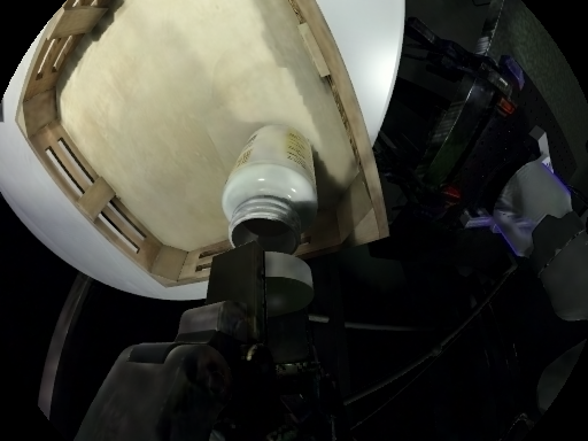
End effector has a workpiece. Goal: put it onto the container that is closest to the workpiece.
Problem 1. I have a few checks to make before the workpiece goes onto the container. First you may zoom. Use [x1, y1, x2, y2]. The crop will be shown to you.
[240, 170, 400, 330]
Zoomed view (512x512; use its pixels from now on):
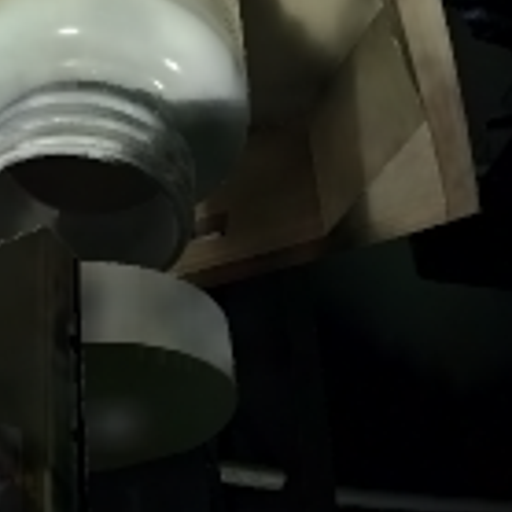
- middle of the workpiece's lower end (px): [88, 348]
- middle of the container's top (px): [74, 229]
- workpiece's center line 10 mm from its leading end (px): [91, 410]
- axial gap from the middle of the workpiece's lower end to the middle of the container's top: 17.6 mm
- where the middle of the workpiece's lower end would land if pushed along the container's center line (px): [99, 252]
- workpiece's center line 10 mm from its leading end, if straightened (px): [82, 410]

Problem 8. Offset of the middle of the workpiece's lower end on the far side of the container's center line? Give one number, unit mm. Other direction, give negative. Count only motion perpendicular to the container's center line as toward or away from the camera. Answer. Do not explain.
4.8

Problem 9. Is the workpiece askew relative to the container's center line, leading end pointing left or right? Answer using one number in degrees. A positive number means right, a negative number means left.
-7

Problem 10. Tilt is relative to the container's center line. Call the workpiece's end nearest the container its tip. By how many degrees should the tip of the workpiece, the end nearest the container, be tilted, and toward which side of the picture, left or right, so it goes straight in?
7° to the right
